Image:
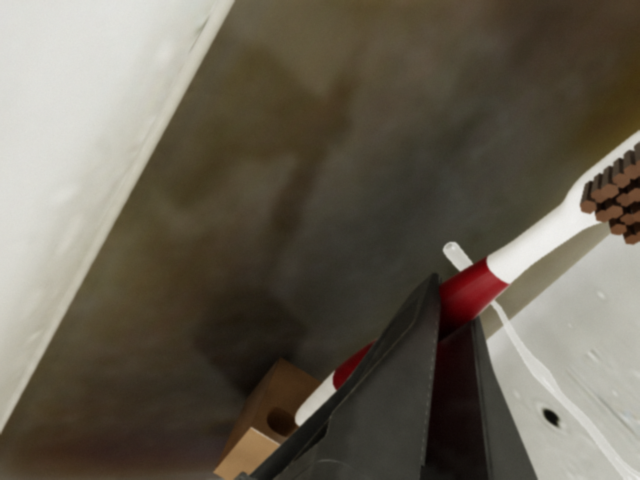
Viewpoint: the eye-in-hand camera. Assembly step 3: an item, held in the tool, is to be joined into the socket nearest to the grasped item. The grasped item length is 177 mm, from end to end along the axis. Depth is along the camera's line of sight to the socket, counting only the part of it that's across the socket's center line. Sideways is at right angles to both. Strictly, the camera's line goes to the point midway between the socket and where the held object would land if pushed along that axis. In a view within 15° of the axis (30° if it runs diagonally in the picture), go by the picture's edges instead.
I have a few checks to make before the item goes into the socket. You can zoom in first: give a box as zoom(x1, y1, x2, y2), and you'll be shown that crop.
zoom(240, 360, 350, 470)
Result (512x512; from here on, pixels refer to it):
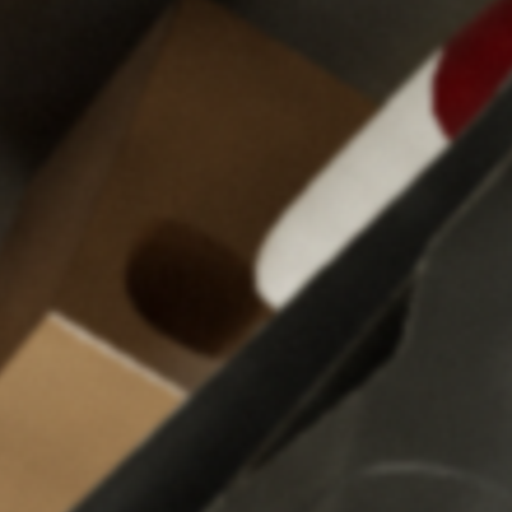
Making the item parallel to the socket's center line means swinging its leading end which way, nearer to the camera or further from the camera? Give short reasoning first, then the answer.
If it were straight, the item would be seen about 45° from end-on
It's seen about 36° from end-on
Its back end leans 45 - 36 = 9° nearer to the camera, so its leading end points further from the camera
Answer: Nearer
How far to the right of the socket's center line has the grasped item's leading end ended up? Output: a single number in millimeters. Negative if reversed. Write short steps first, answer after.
Leading end at (272, 288), socket at (193, 288)
Gap along the axis ≈ 5.8 mm
Pushed straight in, it lands at (241, 323)
Its miss has a component of 59.2 px to the right
Scale that way ≈ 11.21 px/mm
Offset = 59.2 / 11.21 = 5.3 mm
Answer: +5.3
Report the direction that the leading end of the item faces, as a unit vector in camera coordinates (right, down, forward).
[-0.51, 0.58, 0.63]
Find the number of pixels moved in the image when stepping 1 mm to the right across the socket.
11.2
